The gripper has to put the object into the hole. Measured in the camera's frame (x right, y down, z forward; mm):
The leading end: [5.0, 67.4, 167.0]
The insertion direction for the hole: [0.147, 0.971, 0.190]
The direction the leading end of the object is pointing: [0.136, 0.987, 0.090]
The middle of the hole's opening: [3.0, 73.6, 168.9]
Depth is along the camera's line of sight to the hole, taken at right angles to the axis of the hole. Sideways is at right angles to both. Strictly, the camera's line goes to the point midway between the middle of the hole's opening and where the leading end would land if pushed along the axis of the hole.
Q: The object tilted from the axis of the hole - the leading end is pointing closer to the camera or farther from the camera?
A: closer
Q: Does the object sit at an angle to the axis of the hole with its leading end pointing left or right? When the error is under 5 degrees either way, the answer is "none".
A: none
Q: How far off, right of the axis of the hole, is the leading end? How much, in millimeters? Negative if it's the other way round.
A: 3
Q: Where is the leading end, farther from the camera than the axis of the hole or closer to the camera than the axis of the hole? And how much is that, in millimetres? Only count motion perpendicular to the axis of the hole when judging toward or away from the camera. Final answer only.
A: closer, 1 mm
